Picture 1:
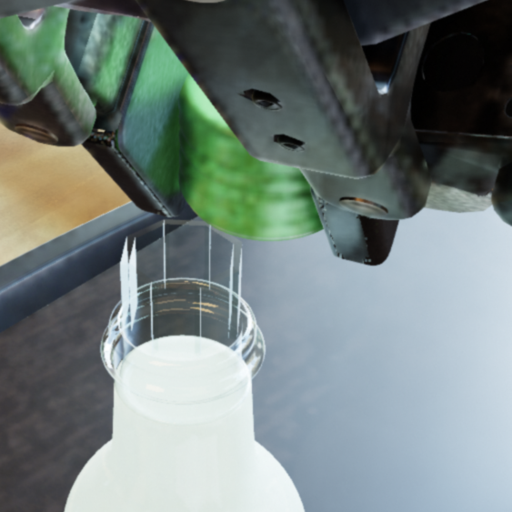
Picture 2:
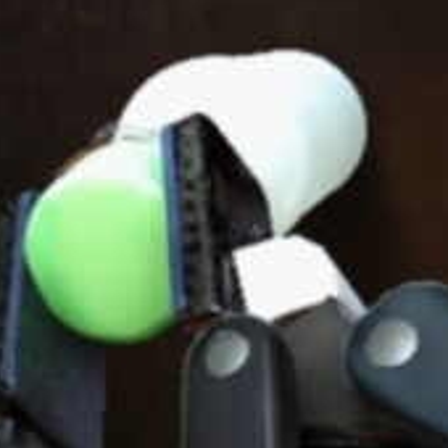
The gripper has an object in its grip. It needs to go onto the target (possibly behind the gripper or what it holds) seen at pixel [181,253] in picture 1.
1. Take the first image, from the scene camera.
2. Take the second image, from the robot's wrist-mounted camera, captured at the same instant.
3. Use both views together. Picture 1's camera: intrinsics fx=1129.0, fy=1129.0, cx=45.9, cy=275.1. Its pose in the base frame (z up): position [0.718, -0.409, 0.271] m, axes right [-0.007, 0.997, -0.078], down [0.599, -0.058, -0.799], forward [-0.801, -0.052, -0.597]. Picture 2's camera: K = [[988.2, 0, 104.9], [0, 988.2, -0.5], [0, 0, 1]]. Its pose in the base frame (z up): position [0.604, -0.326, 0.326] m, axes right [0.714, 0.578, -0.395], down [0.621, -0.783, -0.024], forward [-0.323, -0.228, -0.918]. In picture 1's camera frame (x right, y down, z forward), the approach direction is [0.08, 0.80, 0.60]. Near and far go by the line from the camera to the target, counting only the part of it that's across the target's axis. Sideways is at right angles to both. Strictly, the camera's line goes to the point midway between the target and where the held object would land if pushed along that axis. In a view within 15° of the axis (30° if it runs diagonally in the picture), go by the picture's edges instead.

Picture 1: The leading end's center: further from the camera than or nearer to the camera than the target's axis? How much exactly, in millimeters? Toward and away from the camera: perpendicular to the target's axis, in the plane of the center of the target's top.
Nearer, 9.3 mm
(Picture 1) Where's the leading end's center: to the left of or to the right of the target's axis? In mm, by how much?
Right, 12.9 mm
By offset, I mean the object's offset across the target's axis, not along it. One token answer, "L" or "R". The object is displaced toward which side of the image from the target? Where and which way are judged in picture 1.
R
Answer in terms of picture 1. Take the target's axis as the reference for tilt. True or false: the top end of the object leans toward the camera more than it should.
True
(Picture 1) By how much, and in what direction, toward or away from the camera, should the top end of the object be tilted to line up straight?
9° away from the camera
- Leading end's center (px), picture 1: (267, 182)
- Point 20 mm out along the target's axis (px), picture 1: (180, 146)
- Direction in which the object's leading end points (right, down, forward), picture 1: [0.09, 0.69, 0.71]
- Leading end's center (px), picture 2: (139, 220)
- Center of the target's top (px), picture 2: (97, 206)
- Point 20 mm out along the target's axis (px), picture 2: (46, 227)
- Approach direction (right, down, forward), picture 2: [0.40, 0.02, 0.92]
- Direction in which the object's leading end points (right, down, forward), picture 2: [0.29, -0.09, 0.95]
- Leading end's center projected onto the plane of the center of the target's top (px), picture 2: (180, 199)
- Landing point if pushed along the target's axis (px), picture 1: (262, 289)
